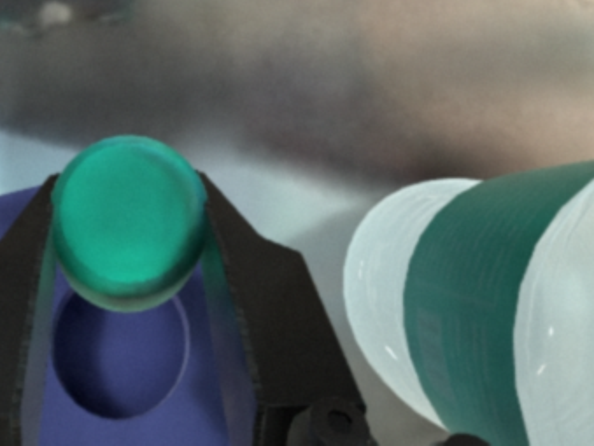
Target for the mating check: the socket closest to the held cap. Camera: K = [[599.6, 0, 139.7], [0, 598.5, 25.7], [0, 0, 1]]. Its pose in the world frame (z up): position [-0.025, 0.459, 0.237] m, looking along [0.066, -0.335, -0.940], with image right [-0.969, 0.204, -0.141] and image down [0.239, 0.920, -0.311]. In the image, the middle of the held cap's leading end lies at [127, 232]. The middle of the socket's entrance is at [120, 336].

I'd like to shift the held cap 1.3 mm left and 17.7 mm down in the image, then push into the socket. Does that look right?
Yes. It's already straight, so go ahead.

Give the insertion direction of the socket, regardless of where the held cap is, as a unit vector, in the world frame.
[0.21, 0.20, -0.96]

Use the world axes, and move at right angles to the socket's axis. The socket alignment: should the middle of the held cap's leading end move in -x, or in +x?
+x

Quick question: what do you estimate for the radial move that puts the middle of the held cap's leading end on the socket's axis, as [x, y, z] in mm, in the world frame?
[4.2, 16.7, 4.4]
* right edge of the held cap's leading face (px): [200, 232]
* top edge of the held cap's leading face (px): [128, 161]
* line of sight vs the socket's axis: 5°
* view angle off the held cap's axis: 14°
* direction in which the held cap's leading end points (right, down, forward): [-0.04, 0.54, 0.84]
